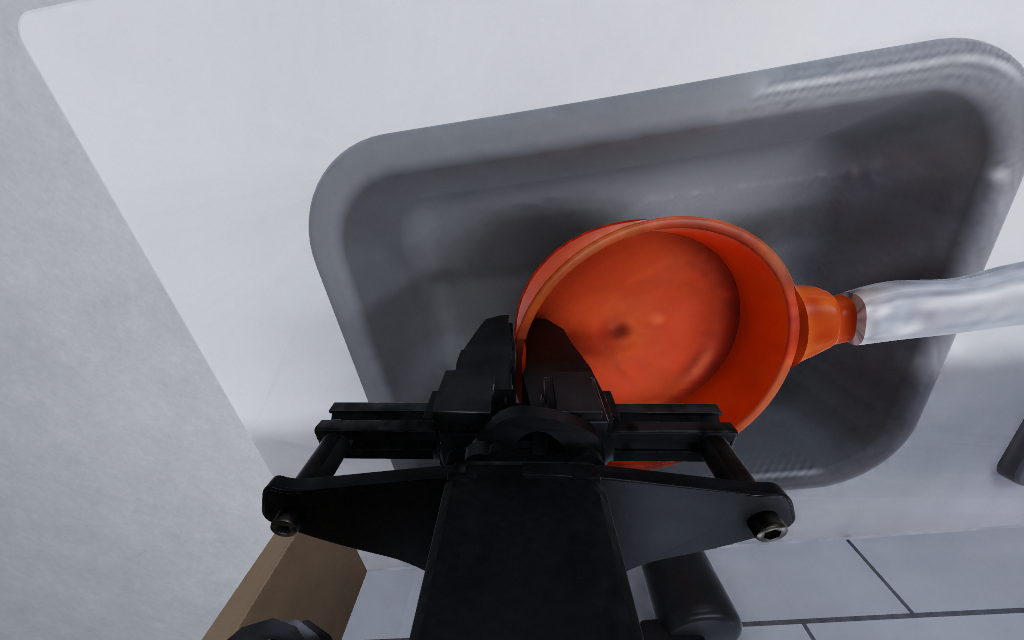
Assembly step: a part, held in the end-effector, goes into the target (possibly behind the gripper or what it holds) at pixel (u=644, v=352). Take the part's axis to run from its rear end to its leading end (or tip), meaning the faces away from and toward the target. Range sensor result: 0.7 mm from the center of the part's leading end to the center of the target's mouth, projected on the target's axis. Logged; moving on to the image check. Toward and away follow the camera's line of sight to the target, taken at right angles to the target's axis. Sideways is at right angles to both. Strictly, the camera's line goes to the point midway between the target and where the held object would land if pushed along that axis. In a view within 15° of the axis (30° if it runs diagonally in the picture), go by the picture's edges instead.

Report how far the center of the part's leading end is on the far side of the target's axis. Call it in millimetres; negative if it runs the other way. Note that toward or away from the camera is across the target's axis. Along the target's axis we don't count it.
-12

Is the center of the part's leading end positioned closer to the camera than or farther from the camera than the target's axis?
Closer

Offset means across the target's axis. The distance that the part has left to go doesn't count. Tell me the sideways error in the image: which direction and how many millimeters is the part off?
Left, 1 mm

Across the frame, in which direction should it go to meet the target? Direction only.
right

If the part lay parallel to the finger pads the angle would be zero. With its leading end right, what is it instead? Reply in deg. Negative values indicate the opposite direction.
0

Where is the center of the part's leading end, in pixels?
(627,332)

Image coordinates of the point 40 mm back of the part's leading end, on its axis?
(671,394)

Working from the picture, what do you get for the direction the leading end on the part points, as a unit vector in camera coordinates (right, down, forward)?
[0.01, -0.40, 0.92]

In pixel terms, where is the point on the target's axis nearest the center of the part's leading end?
(645,353)

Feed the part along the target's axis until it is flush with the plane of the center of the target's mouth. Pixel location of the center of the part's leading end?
(627,331)

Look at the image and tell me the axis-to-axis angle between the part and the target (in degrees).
0 deg

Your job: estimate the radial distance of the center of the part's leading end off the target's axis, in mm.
12 mm
